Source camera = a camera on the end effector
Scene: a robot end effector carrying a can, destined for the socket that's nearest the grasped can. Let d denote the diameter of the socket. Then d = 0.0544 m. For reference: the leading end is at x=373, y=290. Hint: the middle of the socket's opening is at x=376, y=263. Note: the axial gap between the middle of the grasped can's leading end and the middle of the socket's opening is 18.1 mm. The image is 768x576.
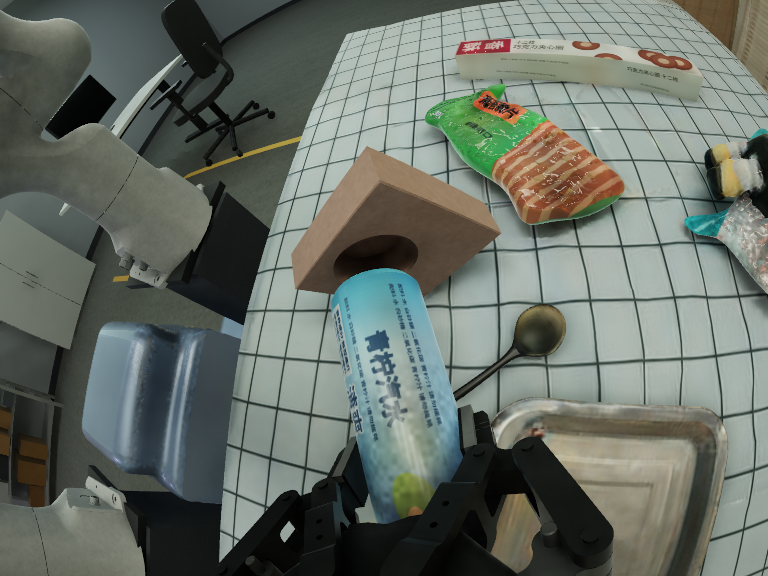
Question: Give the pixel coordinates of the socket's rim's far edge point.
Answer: x=381, y=285

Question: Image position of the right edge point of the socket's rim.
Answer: x=418, y=252

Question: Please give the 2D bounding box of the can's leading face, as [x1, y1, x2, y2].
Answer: [333, 267, 412, 310]

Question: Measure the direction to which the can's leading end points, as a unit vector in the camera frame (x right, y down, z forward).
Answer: [-0.23, -0.84, 0.49]

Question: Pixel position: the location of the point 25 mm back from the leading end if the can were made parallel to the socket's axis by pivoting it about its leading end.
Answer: x=383, y=328

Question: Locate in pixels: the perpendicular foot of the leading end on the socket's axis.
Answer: x=383, y=288

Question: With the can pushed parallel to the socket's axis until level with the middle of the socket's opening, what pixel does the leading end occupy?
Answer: x=366, y=266

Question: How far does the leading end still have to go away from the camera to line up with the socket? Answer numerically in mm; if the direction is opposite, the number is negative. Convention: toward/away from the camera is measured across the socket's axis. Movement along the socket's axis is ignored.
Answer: -0.1

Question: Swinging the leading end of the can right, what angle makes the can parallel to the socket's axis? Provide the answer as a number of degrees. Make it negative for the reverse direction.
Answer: -1

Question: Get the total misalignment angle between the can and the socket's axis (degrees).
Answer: 1
